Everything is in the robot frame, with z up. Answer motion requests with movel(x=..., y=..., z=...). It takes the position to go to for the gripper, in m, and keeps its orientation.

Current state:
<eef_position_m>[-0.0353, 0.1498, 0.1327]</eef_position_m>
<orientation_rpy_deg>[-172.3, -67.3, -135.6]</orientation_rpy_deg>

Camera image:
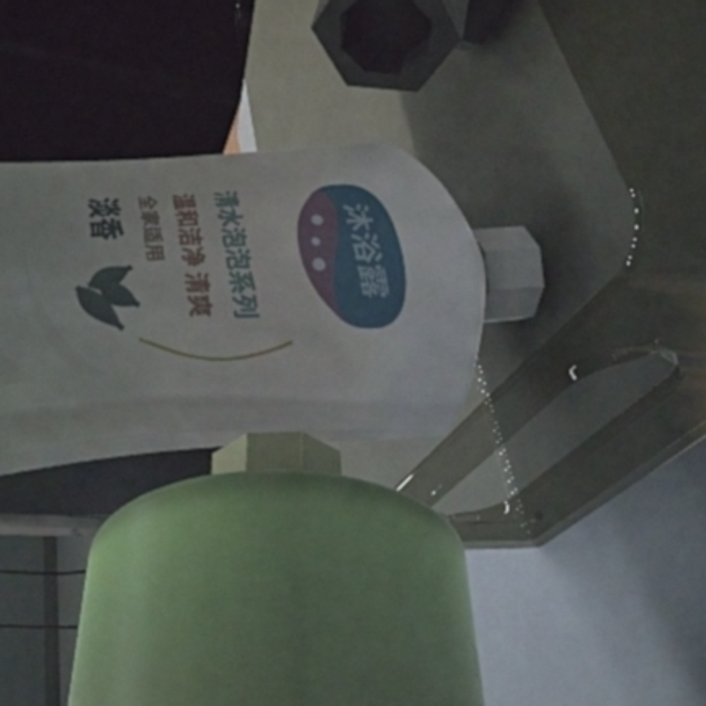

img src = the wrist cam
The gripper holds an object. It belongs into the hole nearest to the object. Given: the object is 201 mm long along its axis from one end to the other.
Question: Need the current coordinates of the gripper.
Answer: [-0.0353, 0.1498, 0.1327]
